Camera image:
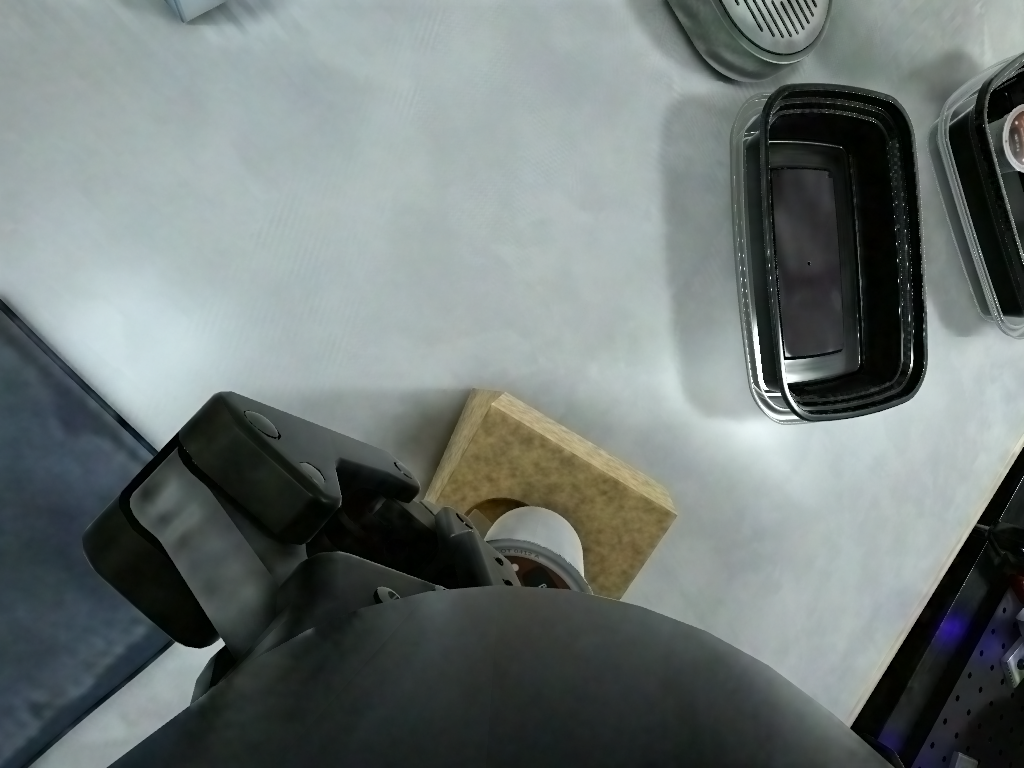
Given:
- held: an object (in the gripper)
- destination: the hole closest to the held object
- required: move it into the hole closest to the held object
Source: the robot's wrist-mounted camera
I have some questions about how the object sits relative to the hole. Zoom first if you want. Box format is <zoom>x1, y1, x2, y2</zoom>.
<zoom>360, 360, 700, 700</zoom>
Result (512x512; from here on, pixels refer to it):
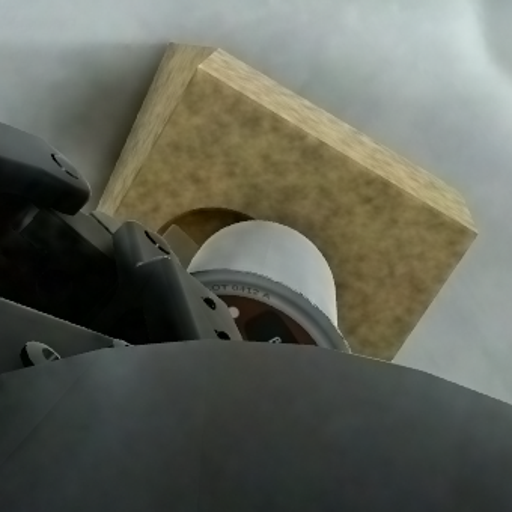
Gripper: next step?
Shift the object 11.7 mm left and 12.5 mm farther from the camera. Then push it straight in.
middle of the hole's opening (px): (216, 284)
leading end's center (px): (261, 289)
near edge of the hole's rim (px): (239, 211)
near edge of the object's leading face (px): (283, 223)
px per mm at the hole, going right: 3.6
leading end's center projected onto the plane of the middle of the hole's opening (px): (269, 258)
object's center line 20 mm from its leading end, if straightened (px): (251, 328)
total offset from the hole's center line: 17.1 mm
